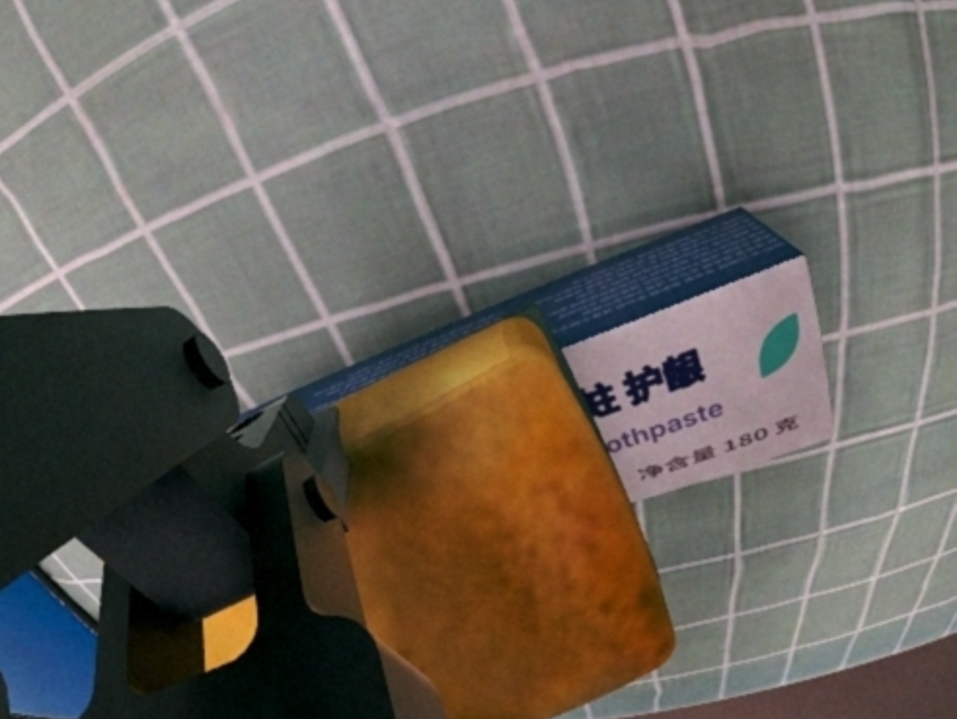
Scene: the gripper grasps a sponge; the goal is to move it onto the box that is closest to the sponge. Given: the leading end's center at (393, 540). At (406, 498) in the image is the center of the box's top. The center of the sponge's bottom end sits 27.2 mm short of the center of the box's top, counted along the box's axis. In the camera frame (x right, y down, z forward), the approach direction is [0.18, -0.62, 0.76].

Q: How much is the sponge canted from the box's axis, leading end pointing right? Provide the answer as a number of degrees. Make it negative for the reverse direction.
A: 5

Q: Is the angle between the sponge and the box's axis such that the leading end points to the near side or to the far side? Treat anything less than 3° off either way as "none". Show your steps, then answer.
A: Leading end at (393, 540)
20 mm back along its center line: (374, 598)
If it were straight, that would be at (380, 616)
The difference has a component of 14.0 px to the near side
At about 2.91 px/mm, that's 14.0 / 2.91 = 4.8 mm
Its back end leans asin(4.8 / 20) = 14° that way, so its leading end points to the far side
=> Far side

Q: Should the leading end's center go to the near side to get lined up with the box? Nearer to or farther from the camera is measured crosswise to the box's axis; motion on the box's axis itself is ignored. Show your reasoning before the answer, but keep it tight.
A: Leading end at (393, 540), box at (406, 498)
Gap along the axis ≈ 27.2 mm
Pushed straight on, it lands at (405, 457)
Its miss has a component of 40.7 px to the near side
Scale that way ≈ 2.85 px/mm
Offset = 40.7 / 2.85 = 14.3 mm
=> No

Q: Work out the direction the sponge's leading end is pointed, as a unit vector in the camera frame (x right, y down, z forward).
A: [0.25, -0.41, 0.88]

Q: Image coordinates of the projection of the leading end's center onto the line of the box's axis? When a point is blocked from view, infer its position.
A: (394, 580)
